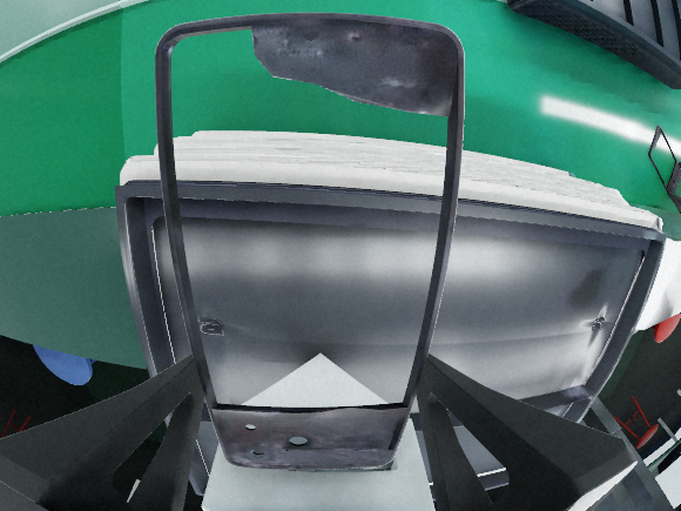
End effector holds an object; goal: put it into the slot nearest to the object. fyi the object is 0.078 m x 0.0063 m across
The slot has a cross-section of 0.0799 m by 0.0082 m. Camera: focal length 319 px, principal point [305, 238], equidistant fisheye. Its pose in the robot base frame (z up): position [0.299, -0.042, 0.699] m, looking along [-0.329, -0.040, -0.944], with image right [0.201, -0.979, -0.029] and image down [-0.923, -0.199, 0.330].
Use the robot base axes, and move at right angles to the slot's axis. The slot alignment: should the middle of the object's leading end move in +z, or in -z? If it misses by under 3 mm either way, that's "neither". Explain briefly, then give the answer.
Move right ≈ 5.4 mm, along [0.15, -0.98, 0.11]
Move away from the camera ≈ 7.5 mm, along [0.02, -0.11, -0.99]
z: 5.4 × 0.11 + 7.5 × -0.99 = -6.8 mm
Answer: -z
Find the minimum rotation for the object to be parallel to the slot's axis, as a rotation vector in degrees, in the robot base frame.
[0, 1, -3]
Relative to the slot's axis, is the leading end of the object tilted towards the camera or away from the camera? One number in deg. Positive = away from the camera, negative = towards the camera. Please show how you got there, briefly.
Leading end at [309, 465]
50 mm back along its center line: [310, 402]
If it were straight, that would be at [317, 400]
The difference has a component of 2.3 px towards the camera
At about 1.96 px/mm, that's 2.3 / 1.96 = 1.2 mm
Its rear end leans asin(1.2 / 50) = 1° that way, so its leading end points away from the camera
Answer: 1
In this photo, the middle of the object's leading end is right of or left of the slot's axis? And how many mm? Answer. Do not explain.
Left, 5.4 mm
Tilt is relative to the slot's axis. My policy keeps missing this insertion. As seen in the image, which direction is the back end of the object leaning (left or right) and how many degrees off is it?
Left, 3 degrees
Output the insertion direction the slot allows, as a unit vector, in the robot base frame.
[-0.99, -0.15, 0.00]
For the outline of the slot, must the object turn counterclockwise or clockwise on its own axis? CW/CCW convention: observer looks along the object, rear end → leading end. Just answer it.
Clockwise
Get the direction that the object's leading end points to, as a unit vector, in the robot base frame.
[-0.98, -0.21, -0.02]
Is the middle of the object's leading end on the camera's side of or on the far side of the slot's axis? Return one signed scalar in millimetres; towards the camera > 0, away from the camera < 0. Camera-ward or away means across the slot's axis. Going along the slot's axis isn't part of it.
7.5
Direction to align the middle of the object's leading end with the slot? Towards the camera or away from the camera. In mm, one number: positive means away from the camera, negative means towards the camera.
7.5
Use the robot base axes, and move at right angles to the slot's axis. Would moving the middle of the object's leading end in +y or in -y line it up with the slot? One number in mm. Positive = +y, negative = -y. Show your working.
Move right ≈ 5.4 mm, along [0.15, -0.98, 0.11]
Move away from the camera ≈ 7.5 mm, along [0.02, -0.11, -0.99]
y: 5.4 × -0.98 + 7.5 × -0.11 = -6.1 mm
Answer: -6.1
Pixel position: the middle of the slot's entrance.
[321, 465]
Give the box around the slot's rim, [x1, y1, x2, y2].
[241, 453, 398, 469]
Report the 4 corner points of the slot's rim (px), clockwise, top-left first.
[244, 453], [395, 457], [398, 469], [241, 465]
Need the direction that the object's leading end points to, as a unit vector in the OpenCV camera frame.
[0.01, 0.94, 0.35]
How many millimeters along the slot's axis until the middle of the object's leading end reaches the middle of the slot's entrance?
11.2 mm
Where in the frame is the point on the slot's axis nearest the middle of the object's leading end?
[322, 454]
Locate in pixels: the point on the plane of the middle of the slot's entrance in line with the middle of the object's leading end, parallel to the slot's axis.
[308, 476]
